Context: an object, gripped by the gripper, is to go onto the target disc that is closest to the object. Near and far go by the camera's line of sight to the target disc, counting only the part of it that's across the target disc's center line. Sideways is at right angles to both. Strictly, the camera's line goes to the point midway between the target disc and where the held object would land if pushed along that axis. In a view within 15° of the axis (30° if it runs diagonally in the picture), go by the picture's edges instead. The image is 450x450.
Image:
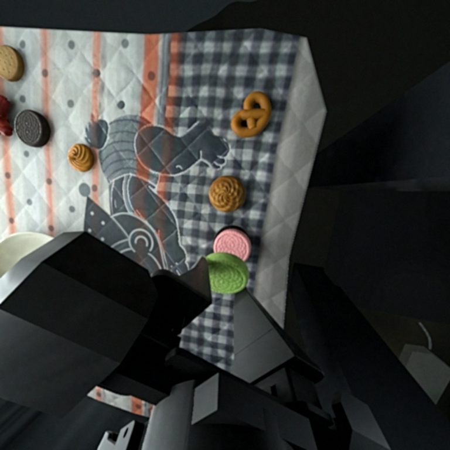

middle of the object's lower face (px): [224, 269]
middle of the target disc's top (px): [231, 249]
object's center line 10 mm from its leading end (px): [222, 278]
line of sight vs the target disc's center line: 19°
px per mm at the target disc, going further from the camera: 0.9
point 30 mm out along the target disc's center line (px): [226, 258]

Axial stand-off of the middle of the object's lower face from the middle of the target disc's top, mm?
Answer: Can't tell exactly at this size: about 33 to 55 mm. A closer look would help.
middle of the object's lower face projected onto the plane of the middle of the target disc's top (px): [231, 254]
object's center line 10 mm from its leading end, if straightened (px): [222, 274]

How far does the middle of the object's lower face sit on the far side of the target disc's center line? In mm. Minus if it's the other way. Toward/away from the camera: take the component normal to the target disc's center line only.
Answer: 6

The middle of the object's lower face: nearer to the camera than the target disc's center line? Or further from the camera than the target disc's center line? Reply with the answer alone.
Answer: further

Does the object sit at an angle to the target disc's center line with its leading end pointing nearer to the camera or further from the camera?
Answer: nearer

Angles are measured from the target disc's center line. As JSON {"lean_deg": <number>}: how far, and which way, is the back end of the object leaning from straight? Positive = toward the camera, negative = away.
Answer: {"lean_deg": -22}

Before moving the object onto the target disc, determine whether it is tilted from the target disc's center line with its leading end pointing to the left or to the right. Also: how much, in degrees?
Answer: 11° left

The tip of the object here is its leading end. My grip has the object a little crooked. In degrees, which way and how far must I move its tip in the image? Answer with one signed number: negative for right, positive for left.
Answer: -11°
